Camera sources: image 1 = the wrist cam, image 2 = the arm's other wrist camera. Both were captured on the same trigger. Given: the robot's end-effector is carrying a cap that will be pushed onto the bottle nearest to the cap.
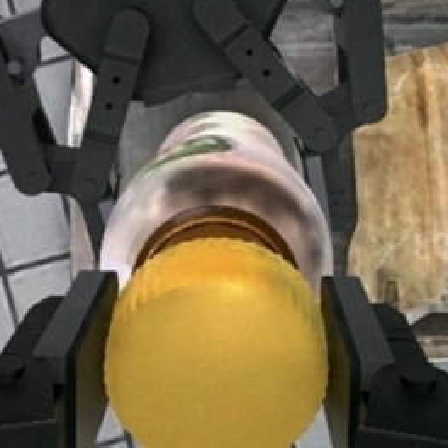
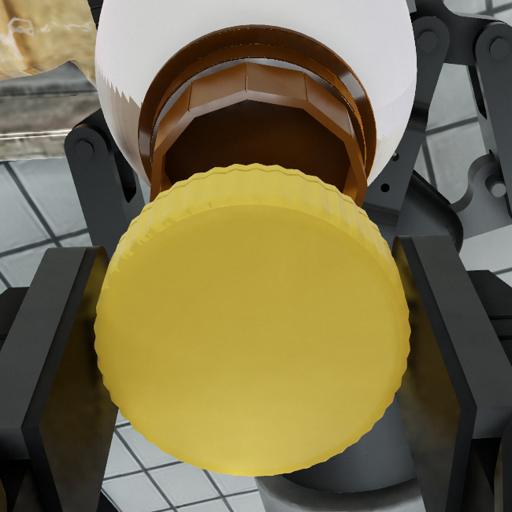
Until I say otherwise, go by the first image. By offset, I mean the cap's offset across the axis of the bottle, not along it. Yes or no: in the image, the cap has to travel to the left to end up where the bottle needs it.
Yes

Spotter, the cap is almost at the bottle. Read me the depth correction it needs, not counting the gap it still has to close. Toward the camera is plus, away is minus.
-3.2 mm

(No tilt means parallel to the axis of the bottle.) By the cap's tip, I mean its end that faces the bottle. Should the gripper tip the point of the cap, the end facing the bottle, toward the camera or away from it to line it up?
Away from it
